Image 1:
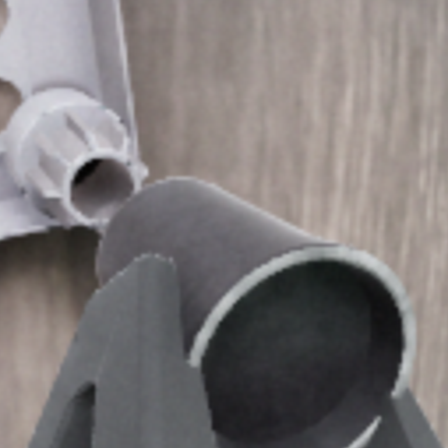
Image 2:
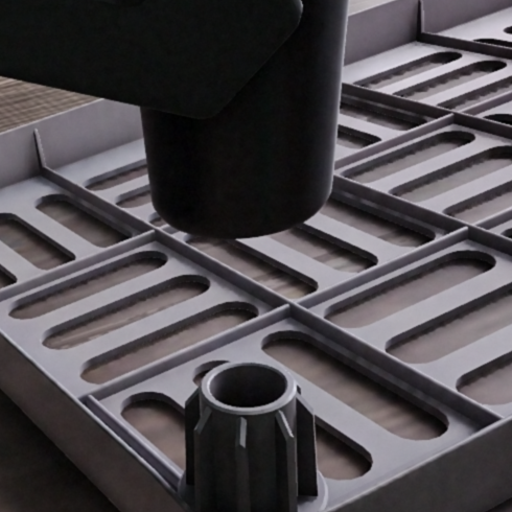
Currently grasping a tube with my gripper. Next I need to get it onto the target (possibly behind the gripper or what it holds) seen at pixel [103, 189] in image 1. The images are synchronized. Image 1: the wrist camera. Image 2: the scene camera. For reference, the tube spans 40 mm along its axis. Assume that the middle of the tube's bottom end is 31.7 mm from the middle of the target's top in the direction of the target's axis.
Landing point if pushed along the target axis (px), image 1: x=114, y=199
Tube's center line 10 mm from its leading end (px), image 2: x=238, y=127
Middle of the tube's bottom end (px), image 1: x=170, y=252
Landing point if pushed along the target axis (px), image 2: x=243, y=395

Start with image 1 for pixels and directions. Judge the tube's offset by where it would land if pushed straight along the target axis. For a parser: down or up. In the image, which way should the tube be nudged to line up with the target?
up
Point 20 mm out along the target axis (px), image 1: x=134, y=219

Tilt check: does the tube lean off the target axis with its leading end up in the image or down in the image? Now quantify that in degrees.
2° up

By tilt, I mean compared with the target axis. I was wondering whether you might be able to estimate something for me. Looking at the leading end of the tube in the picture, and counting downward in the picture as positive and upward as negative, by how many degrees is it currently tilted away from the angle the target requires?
-2°
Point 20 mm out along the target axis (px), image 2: x=245, y=268
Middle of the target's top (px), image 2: x=247, y=384
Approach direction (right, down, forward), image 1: [-0.36, -0.29, 0.89]
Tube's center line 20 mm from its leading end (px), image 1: x=228, y=304

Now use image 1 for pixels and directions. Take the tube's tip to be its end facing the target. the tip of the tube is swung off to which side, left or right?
left

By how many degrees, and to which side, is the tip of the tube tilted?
3° to the left
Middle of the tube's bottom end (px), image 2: x=239, y=199

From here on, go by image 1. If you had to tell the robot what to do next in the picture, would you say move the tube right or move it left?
I'd say move it left.

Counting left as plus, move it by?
2 mm

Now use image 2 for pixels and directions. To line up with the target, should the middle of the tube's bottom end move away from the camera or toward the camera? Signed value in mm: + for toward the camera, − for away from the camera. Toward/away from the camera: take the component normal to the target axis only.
-3
